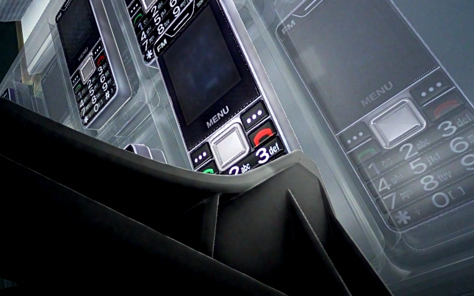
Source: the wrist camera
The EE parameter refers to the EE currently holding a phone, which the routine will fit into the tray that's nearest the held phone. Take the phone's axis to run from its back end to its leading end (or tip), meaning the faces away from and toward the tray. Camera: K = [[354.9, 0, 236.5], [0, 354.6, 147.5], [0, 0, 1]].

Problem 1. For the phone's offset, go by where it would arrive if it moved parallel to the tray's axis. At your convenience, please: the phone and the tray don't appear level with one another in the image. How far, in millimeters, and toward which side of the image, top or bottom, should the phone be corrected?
Toward the bottom, 22.5 mm
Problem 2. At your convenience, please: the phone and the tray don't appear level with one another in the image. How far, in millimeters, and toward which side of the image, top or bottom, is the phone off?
Toward the top, 22.5 mm
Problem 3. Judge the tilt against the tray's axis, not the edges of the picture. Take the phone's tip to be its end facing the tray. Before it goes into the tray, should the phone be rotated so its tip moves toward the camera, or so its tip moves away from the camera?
It should be rotated so its tip moves away from the camera.
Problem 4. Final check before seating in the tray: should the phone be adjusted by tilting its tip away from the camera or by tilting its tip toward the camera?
It should be adjusted by tilting its tip 2° away from the camera.
